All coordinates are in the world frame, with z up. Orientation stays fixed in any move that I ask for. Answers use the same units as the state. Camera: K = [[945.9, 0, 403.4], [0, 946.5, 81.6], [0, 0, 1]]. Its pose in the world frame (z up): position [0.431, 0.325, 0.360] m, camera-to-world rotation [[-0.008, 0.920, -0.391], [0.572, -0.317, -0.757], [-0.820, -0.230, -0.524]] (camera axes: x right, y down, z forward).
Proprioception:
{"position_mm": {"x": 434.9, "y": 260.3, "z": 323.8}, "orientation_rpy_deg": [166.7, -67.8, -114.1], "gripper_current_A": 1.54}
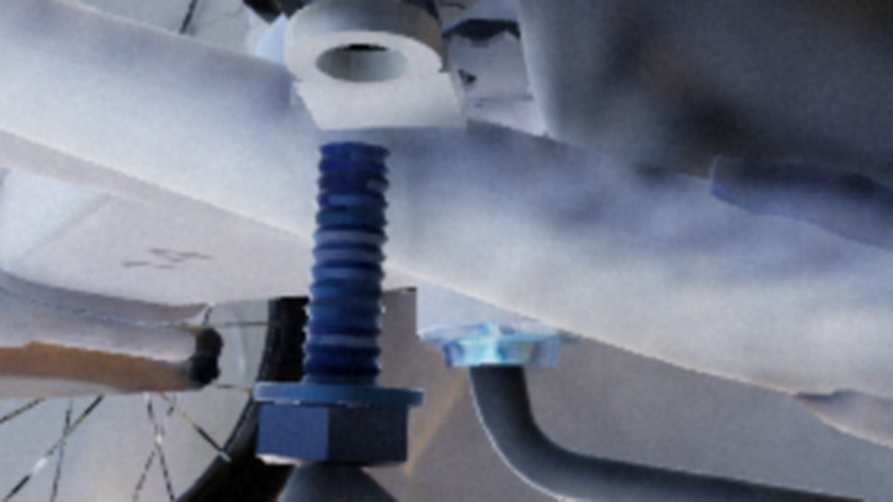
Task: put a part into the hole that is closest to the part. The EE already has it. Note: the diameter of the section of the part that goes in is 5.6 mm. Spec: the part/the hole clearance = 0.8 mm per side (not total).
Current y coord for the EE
260.3 mm

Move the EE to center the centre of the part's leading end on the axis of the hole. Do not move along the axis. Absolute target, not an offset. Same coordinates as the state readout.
{"x": 434.9, "y": 262.4, "z": 324.7}
